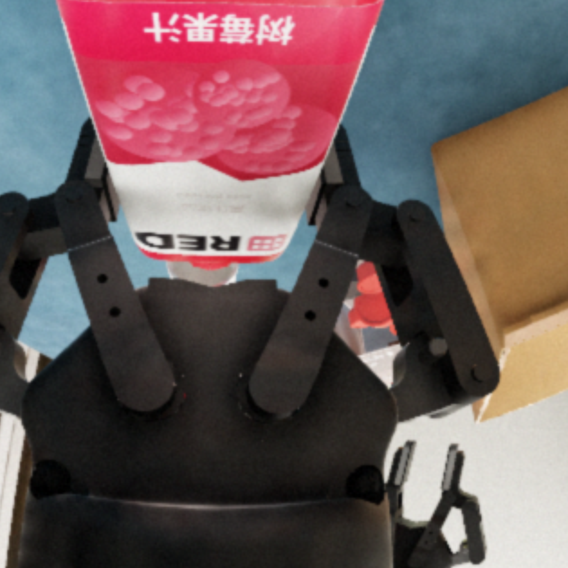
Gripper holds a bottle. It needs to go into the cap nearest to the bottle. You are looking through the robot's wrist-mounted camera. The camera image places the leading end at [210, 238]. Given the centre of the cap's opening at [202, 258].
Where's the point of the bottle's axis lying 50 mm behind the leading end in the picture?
[212, 193]

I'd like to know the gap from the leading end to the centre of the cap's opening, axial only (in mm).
20 mm

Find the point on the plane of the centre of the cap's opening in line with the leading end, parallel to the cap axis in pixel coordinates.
[210, 258]

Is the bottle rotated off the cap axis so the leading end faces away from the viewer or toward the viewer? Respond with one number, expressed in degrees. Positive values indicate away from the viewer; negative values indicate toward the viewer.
11.0
